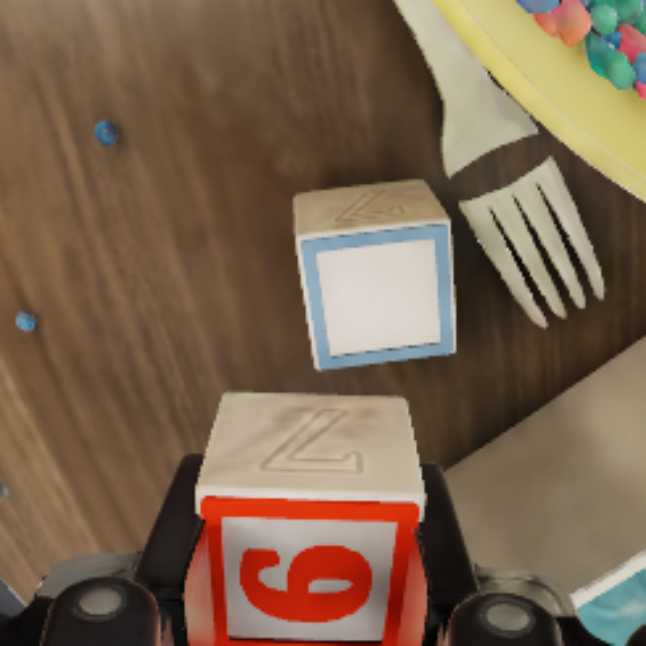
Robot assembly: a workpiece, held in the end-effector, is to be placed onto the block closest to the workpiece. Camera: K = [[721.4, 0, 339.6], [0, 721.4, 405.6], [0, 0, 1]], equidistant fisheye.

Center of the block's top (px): (381, 300)
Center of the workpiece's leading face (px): (311, 470)
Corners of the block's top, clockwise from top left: (299, 241), (449, 223), (454, 354), (318, 372)
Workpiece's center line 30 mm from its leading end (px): (307, 585)
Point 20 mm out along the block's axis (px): (395, 348)
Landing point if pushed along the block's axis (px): (305, 382)
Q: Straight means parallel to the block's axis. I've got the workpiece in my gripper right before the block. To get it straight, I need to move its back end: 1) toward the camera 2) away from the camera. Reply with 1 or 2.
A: 2
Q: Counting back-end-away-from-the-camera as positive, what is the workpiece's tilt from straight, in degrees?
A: -6 degrees
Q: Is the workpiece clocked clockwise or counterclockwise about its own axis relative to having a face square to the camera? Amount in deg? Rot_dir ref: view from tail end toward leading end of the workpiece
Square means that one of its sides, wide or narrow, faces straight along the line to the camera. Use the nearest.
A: 0°
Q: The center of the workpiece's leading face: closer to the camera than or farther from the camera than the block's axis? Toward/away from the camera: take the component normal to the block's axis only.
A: Farther
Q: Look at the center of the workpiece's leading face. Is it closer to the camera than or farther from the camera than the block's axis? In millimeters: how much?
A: Farther, 15.7 mm
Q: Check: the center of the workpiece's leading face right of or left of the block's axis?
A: Left
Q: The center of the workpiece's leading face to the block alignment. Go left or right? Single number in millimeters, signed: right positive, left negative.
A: 17.8
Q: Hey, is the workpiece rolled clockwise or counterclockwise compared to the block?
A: Clockwise
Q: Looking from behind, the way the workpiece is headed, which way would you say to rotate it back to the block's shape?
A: Counterclockwise.
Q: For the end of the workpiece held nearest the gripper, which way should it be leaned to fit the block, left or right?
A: right
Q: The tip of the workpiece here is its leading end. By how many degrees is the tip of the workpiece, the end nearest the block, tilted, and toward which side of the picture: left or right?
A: 3° to the right
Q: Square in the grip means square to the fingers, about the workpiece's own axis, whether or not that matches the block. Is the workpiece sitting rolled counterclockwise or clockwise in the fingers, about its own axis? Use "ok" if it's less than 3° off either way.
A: ok
